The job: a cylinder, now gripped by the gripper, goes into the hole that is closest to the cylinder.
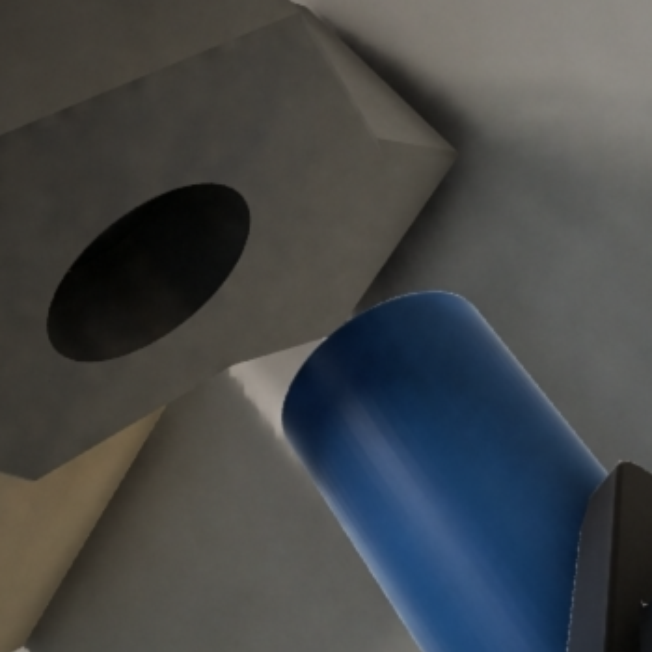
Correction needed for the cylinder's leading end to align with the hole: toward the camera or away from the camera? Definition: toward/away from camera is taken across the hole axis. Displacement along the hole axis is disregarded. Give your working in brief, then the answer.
Leading end at (380, 372), hole at (153, 275)
Gap along the axis ≈ 29.5 mm
Pushed straight in, it lands at (237, 219)
Its miss has a component of 12.0 px away from the camera
Scale that way ≈ 3.84 px/mm
Offset = 12.0 / 3.84 = 3.1 mm
Final answer: Toward
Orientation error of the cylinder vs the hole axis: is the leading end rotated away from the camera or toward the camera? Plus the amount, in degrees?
Away, 12 degrees
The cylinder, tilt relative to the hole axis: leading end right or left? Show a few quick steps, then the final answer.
Leading end at (380, 372)
30 mm back along its center line: (511, 553)
If it were straight, that would be at (543, 545)
The difference has a component of 31.4 px left
At about 8.58 px/mm, that's 31.4 / 8.58 = 3.7 mm
Its back end leans asin(3.7 / 30) = 7° that way, so its leading end points right
Final answer: Right
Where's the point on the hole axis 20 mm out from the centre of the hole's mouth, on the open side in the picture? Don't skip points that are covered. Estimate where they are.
(249, 382)
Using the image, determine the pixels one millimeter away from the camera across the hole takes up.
4.0
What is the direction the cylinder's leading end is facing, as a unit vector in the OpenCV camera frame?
[-0.54, -0.69, 0.48]
